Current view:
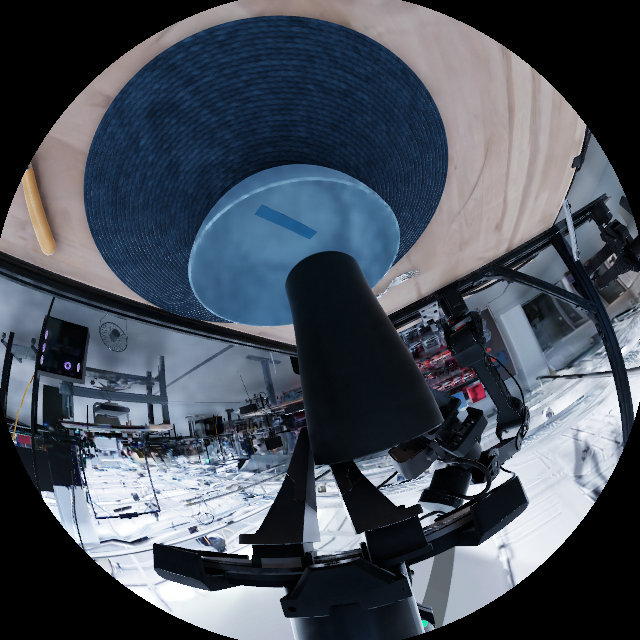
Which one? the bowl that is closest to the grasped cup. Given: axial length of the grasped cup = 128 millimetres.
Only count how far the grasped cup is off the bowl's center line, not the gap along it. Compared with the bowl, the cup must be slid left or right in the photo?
Left

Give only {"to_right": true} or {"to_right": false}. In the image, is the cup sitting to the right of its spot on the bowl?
{"to_right": true}

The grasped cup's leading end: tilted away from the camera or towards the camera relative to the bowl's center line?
Away

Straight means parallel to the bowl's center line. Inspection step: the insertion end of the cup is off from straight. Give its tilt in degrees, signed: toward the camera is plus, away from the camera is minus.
-7°

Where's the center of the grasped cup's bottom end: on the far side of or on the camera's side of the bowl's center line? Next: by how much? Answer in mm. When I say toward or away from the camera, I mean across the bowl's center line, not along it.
6.8 mm to the far side

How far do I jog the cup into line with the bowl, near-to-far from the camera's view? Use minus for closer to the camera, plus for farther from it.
-6.8 mm

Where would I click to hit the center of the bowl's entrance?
[300, 275]

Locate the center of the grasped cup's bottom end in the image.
[322, 278]

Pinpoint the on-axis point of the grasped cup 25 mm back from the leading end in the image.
[331, 303]

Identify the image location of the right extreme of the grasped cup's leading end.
[358, 267]

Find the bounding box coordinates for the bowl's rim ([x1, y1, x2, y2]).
[191, 180, 398, 325]

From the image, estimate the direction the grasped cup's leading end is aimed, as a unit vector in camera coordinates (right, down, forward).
[-0.25, -0.81, 0.52]

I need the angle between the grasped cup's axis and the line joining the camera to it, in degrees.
49

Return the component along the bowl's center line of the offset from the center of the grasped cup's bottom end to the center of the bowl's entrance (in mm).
4.6

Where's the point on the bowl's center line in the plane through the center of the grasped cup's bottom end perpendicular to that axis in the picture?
[301, 280]

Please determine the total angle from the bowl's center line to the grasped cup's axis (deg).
7
